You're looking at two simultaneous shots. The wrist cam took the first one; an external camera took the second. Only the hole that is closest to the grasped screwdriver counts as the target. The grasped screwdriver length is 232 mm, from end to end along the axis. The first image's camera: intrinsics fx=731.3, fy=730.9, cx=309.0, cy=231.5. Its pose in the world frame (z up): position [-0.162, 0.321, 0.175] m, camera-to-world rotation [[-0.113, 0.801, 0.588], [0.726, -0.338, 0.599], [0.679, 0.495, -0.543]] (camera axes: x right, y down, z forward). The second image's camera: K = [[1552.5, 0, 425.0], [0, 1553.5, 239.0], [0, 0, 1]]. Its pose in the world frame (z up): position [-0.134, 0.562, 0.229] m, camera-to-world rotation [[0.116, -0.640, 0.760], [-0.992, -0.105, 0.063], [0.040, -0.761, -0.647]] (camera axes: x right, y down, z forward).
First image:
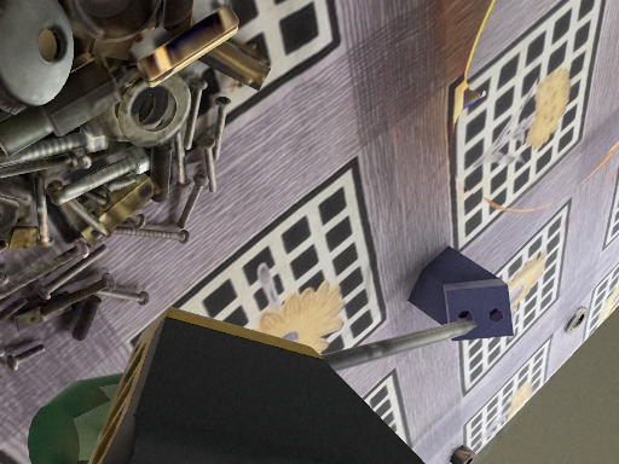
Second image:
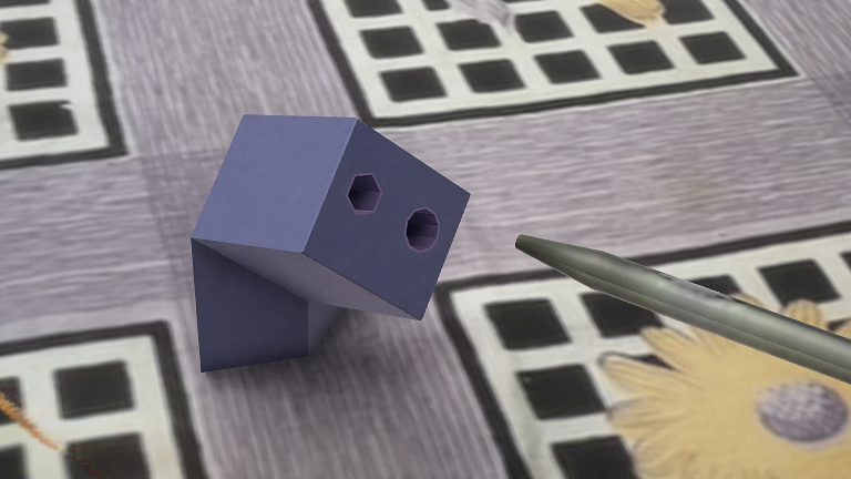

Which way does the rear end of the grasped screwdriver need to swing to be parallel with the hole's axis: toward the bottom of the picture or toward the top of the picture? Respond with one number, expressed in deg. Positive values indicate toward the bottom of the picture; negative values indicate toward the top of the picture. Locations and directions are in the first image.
2
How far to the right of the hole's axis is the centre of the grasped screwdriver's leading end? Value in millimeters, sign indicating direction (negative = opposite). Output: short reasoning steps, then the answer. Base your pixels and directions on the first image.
Leading end at [474, 324], hole at [465, 318]
Gap along the axis ≈ 27.1 mm
Pushed straight in, it lands at [469, 316]
Its miss has a component of 4.4 px to the right
Scale that way ≈ 2.05 px/mm
Offset = 4.4 / 2.05 = 2.1 mm
Answer: 2.1
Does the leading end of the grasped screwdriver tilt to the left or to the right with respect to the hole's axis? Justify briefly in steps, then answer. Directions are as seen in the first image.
Leading end at [474, 324]
50 mm back along its center line: [430, 335]
If it were straight, that would be at [484, 343]
The difference has a component of 53.8 px to the left
At about 2.56 px/mm, that's 53.8 / 2.56 = 21.0 mm
Its rear end leans asin(21.0 / 50) = 25° that way, so its leading end points to the right
Answer: Right
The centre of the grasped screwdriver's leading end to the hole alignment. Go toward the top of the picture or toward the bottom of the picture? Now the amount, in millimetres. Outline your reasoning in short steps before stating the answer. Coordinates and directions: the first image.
Leading end at [474, 324], hole at [465, 318]
Gap along the axis ≈ 27.1 mm
Pushed straight in, it lands at [469, 316]
Its miss has a component of 2.5 px toward the top of the picture
Scale that way ≈ 2.0 px/mm
Offset = 2.5 / 2.0 = 1.2 mm
Answer: Down, 1.2 mm
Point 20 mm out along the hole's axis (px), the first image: [468, 324]
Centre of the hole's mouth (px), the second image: [422, 229]
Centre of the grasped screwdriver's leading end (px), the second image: [518, 241]
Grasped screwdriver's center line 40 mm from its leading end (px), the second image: [743, 325]
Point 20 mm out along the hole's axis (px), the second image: [499, 238]
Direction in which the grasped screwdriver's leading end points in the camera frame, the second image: [-0.83, -0.32, 0.45]
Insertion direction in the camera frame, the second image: [-0.65, -0.08, 0.75]
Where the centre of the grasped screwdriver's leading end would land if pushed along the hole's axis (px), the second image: [411, 229]
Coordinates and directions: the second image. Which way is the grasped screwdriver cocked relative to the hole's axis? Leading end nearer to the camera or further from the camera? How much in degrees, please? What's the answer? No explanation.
Nearer, 21°
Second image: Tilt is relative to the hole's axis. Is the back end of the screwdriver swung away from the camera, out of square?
Yes
